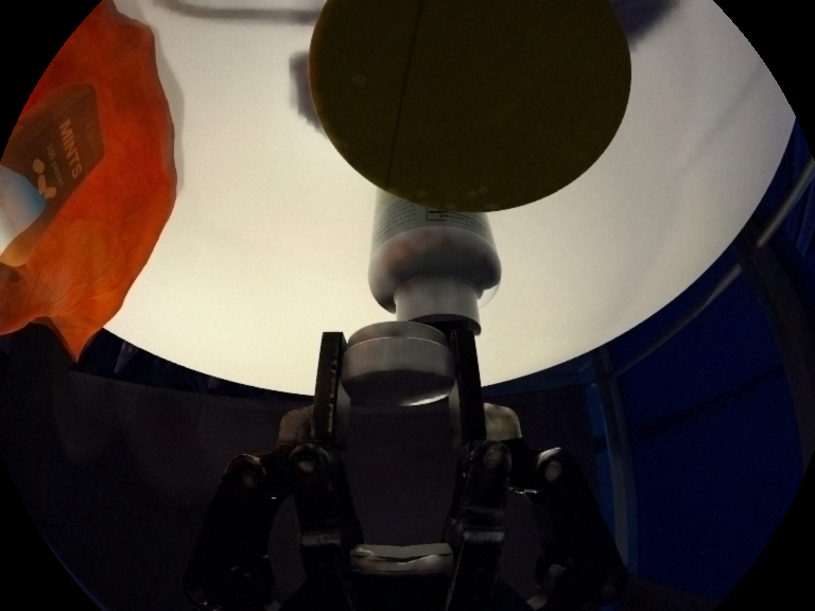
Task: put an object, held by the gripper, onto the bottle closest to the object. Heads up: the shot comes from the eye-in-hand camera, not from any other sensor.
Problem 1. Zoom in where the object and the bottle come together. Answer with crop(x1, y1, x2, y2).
crop(250, 220, 550, 520)
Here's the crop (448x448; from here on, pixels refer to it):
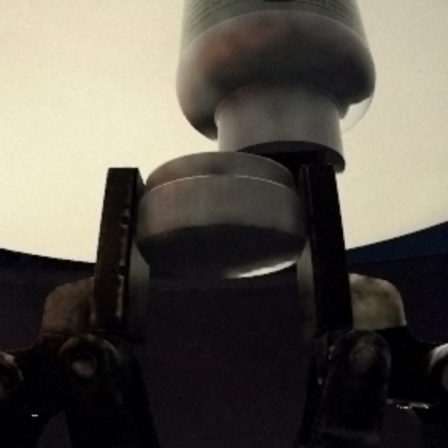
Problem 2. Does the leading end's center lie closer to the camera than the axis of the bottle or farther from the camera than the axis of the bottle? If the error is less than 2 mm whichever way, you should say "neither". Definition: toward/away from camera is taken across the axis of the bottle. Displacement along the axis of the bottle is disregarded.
neither
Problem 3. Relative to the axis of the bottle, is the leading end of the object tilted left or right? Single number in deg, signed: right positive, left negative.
-1
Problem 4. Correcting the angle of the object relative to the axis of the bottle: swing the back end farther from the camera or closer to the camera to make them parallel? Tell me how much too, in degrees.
farther, 3°
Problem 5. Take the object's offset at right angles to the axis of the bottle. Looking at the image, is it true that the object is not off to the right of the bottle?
Yes
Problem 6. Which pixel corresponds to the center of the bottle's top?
(281, 172)
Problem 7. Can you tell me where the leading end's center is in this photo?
(220, 190)
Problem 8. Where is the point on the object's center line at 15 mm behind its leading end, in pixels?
(221, 248)
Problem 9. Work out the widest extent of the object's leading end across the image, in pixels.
150 px
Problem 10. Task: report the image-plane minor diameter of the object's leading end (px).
68 px
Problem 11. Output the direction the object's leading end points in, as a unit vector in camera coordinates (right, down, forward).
[-0.03, -0.82, 0.57]
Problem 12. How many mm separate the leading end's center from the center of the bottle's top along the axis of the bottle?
4.8 mm
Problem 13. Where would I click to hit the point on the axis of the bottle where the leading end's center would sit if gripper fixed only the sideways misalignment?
(282, 189)
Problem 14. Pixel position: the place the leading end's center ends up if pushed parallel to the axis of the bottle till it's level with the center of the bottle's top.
(220, 172)
